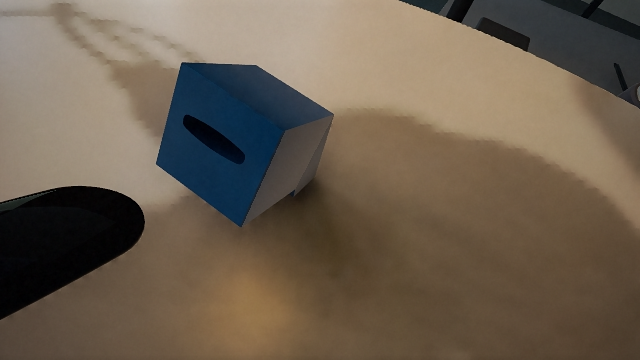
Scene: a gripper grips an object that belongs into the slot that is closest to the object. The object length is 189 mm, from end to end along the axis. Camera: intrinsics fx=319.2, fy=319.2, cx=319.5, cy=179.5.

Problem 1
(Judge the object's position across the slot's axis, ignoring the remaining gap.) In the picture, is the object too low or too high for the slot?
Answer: It's too low in the picture.
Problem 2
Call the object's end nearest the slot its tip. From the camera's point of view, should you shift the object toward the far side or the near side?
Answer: The near side
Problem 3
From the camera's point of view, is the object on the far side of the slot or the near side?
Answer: The far side
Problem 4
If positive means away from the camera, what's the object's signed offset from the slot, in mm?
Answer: +2.1 mm
